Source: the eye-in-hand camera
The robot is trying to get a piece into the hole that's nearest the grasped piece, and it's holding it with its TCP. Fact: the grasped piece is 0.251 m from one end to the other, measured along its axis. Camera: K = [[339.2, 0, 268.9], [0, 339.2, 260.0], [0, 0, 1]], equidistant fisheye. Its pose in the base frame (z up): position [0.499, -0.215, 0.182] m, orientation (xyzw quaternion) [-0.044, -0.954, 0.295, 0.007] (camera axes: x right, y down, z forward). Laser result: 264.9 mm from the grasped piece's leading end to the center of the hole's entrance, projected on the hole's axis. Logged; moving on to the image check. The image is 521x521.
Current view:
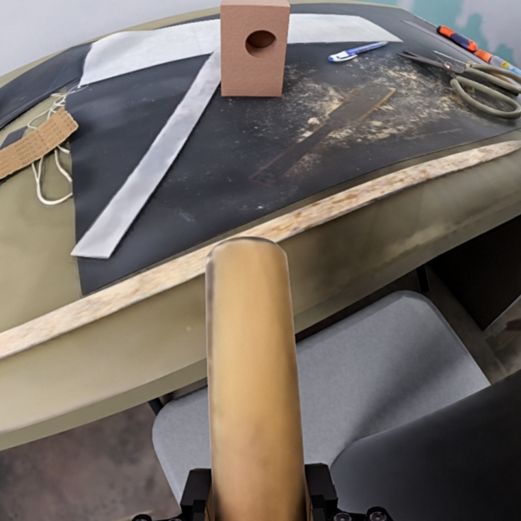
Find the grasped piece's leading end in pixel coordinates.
[246, 250]

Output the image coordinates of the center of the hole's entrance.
[261, 44]

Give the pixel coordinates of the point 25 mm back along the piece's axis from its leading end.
[248, 311]

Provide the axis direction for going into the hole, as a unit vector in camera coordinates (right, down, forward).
[-0.06, -0.82, 0.56]

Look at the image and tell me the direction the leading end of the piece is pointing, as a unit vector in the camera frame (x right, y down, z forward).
[-0.06, -0.90, 0.43]

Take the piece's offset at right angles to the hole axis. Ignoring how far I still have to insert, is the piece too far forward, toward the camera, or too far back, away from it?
It's too far forward.

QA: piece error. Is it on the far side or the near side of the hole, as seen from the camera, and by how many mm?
Near side, 11 mm

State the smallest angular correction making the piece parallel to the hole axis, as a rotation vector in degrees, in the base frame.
[9, 0, 0]

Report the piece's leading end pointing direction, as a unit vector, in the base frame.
[-0.03, -0.99, 0.16]

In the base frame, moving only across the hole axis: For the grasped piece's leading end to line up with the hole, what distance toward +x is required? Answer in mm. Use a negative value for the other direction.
-16

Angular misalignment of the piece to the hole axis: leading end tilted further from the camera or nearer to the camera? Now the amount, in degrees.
9° nearer

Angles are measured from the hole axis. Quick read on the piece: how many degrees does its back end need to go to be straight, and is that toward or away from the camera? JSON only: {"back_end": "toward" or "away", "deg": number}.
{"back_end": "toward", "deg": 9}

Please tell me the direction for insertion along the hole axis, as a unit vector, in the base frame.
[-0.03, -1.00, 0.00]
